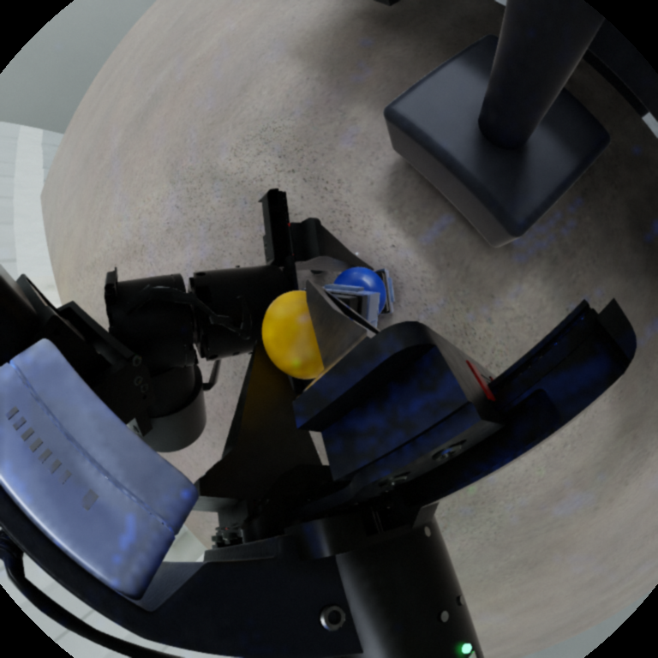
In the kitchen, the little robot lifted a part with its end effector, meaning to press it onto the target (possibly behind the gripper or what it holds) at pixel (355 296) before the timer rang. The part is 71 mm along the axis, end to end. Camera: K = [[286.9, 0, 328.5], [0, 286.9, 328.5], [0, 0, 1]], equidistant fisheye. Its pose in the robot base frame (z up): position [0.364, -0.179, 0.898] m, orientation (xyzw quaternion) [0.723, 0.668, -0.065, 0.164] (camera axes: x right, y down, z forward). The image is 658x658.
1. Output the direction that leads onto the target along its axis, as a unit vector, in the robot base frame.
[0.00, 0.00, -1.00]
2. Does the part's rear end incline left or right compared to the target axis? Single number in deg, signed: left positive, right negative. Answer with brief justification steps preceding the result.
Leading end at (348, 317)
50 mm back along its center line: (311, 331)
If it were straight, that would be at (323, 328)
The difference has a component of 12.0 px left
At about 1.93 px/mm, that's 12.0 / 1.93 = 6.2 mm
Its rear end leans asin(6.2 / 50) = 7° that way, so its leading end points right
=> 7
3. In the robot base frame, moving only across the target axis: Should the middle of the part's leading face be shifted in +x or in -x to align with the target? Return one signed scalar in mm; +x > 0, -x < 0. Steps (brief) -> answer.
Move right ≈ 0.6 mm, along [0.11, 0.99, 0.00]
Move down in the image ≈ -12.9 mm, along [0.99, -0.11, 0.00]
x: 0.6 × 0.11 + -12.9 × 0.99 = -12.7 mm
=> -12.7
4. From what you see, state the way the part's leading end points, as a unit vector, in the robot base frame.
[-0.02, 0.13, -0.99]
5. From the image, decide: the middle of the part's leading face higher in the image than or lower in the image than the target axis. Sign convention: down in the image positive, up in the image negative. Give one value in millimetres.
12.9
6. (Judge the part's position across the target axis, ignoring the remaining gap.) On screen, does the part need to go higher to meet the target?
Yes
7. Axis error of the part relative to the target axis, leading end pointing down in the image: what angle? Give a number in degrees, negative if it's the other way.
-2
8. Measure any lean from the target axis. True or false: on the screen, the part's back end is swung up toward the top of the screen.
False
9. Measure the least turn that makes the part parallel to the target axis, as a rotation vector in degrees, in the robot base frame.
[-7, -1, 0]
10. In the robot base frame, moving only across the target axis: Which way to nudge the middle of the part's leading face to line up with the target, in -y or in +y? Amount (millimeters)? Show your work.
Move right ≈ 0.6 mm, along [0.11, 0.99, 0.00]
Move down in the image ≈ -12.9 mm, along [0.99, -0.11, 0.00]
y: 0.6 × 0.99 + -12.9 × -0.11 = 2.0 mm
=> +y, 2.0 mm
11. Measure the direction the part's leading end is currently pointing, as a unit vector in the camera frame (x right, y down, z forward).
[0.43, -0.18, 0.89]
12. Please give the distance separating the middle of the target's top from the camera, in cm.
20.0 cm
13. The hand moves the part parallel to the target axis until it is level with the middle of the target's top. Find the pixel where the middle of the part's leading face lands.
(354, 314)
